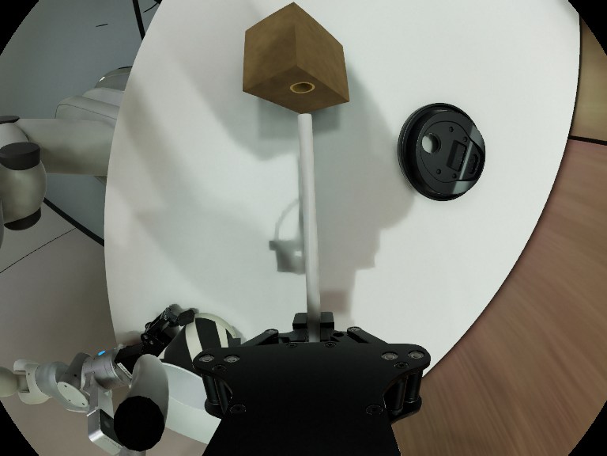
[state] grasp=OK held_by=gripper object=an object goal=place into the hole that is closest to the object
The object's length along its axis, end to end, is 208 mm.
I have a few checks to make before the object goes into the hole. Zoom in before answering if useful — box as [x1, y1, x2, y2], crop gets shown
[250, 60, 350, 160]
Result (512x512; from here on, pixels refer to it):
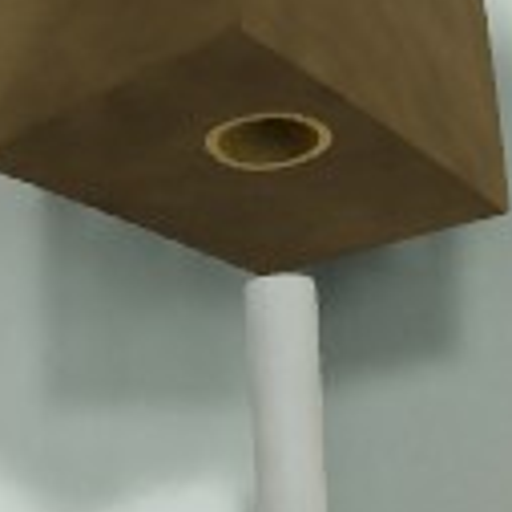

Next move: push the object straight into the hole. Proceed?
No. Move the object 3.5 mm nearer to the camera. Then slide it straight in.

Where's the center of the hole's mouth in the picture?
(268, 142)

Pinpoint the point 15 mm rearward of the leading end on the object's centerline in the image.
(286, 413)

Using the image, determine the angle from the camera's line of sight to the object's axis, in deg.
69 deg

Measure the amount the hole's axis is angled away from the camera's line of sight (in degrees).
62 deg

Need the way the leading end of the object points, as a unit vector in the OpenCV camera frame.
[-0.05, -0.99, -0.10]

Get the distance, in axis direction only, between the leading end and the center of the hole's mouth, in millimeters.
16.7 mm

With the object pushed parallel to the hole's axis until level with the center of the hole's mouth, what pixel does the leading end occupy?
(272, 155)

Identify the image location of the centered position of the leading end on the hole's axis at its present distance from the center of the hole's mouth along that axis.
(275, 274)
